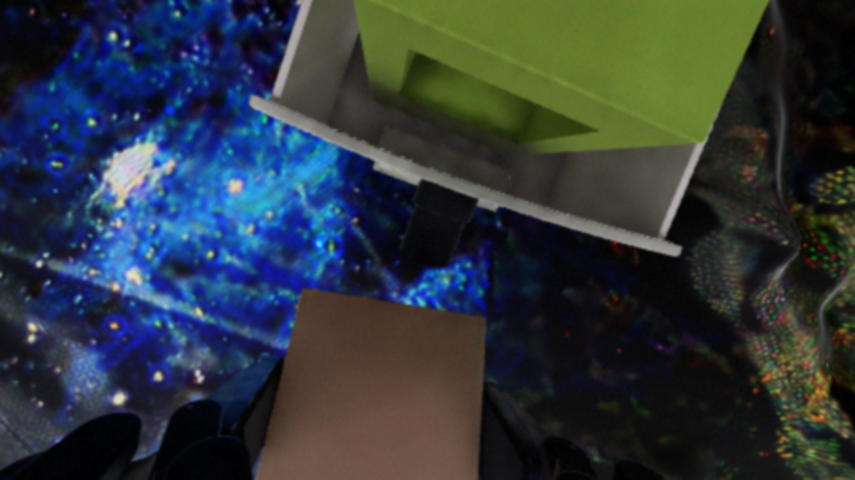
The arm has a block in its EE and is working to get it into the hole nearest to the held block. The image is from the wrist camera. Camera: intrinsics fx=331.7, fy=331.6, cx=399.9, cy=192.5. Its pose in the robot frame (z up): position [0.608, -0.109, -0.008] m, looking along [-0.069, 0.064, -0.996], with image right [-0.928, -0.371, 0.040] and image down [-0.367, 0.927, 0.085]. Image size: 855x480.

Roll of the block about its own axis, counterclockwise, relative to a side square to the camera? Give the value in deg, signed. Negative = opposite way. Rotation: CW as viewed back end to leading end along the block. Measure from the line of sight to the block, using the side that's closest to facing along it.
-4

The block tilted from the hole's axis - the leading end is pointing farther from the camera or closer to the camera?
Farther

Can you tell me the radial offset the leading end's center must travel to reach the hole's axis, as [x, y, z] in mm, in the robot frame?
[-3.2, 0.0, -0.2]

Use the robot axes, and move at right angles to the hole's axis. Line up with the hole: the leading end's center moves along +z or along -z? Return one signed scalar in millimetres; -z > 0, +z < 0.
0.2

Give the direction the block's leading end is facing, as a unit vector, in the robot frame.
[0.18, -0.89, -0.42]

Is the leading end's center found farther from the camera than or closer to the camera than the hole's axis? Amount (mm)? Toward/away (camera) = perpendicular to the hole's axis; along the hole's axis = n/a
Hard to tell from this view: probably between 5.0 mm closer and 6.0 mm farther. A closer look or another angle would help.

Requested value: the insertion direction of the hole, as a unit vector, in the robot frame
[0.00, -1.00, 0.00]

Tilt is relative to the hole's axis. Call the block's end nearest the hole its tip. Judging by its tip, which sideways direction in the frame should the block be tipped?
Right

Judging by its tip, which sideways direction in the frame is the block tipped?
Left

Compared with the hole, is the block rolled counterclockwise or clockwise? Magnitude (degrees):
3° counterclockwise
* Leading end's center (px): (388, 304)
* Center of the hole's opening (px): (477, 108)
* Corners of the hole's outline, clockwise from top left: (408, 48), (600, 131), (516, 143), (398, 94)
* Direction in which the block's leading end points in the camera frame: [0.15, -0.93, 0.35]
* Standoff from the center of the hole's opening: 83.0 mm
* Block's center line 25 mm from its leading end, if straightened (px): (365, 360)
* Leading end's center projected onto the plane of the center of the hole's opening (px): (469, 105)
